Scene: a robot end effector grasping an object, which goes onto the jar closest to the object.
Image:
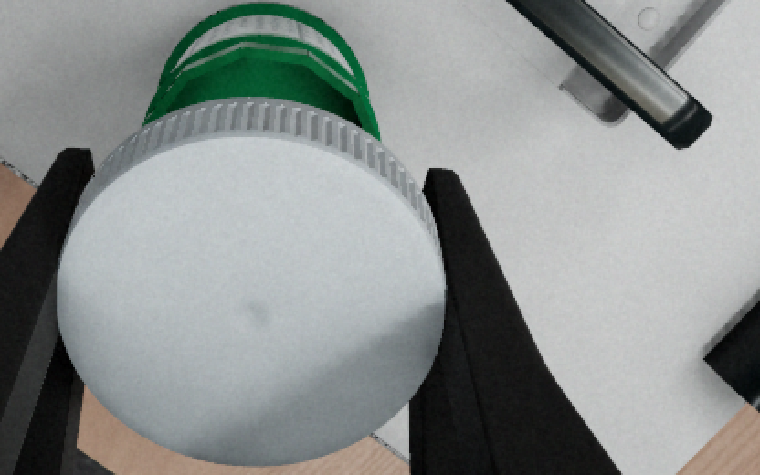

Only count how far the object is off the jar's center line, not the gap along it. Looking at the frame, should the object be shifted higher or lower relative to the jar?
Higher
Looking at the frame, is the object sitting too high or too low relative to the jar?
Too low
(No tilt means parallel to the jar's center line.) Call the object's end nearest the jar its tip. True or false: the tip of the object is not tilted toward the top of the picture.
False
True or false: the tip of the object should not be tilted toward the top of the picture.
True
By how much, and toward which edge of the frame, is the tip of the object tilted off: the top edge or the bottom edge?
12° toward the top edge
